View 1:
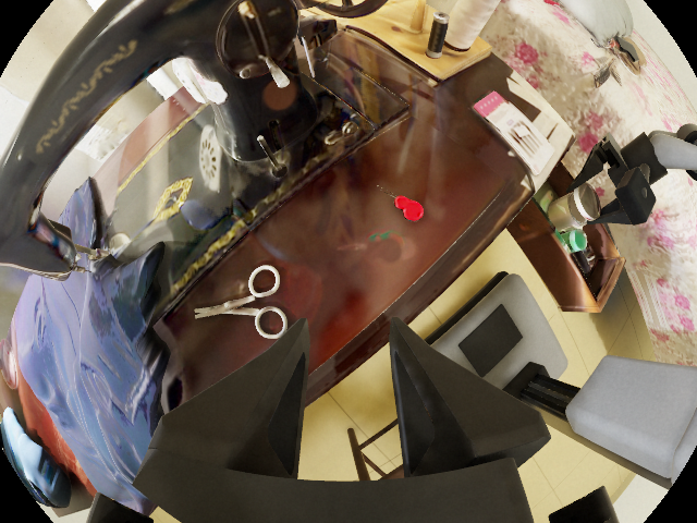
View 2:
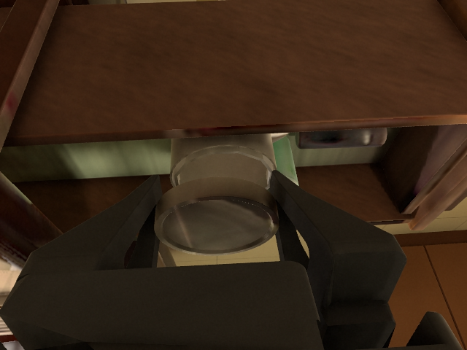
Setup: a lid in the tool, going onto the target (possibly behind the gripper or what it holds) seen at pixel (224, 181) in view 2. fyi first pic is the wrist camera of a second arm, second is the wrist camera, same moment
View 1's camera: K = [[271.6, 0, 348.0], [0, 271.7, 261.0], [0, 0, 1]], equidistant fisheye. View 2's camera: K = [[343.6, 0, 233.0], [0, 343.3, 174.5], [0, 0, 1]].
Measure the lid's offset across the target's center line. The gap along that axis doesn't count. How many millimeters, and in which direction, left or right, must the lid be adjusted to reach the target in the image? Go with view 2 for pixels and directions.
4.2 mm, right
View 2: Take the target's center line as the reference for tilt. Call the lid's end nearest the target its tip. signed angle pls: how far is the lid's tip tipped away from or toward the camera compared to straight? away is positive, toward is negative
+3°
